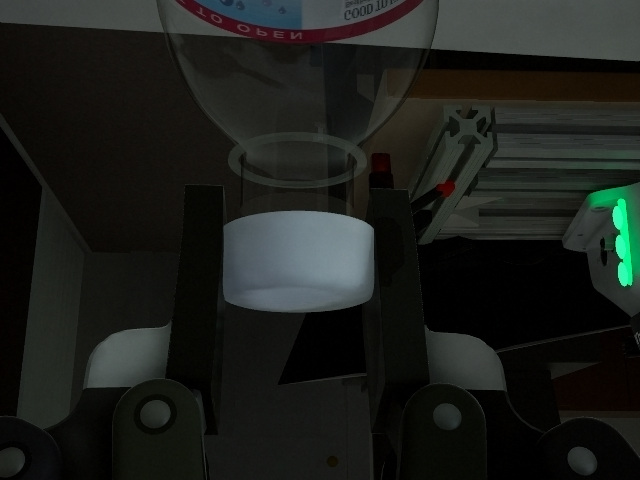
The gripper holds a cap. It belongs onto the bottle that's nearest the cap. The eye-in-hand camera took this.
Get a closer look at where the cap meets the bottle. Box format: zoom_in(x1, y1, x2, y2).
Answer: zoom_in(190, 100, 440, 350)
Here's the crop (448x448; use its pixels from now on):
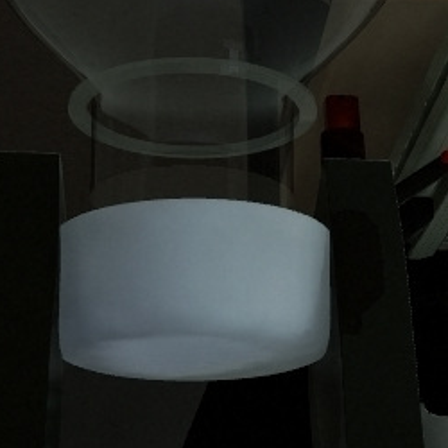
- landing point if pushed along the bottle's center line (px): (193, 161)
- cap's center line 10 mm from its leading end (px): (192, 340)

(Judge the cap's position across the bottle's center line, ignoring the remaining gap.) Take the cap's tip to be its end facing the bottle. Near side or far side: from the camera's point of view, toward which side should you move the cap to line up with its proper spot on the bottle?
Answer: Far side
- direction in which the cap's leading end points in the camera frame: [-0.01, -0.96, 0.28]
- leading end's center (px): (192, 241)
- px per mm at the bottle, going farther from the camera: 2.9
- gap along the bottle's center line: 8.5 mm
